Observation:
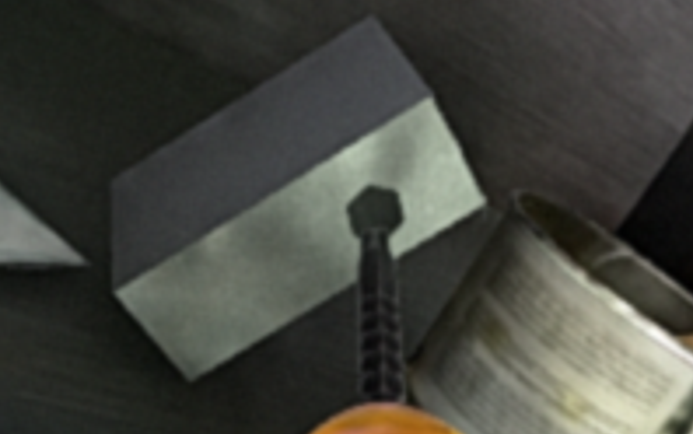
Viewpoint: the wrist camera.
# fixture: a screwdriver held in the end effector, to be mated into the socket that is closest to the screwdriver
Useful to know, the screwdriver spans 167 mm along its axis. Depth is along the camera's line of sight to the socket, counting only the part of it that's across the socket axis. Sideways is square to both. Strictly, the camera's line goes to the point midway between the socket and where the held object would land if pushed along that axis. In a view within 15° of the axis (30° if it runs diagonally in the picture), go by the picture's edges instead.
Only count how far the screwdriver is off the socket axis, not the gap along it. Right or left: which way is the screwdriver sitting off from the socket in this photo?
left
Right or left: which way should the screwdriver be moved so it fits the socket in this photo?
right
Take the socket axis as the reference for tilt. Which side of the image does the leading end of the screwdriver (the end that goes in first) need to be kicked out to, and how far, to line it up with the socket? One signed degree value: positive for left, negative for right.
10°
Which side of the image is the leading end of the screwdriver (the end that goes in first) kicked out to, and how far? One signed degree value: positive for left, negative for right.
-10°
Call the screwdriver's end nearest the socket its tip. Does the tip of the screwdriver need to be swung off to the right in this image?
No.
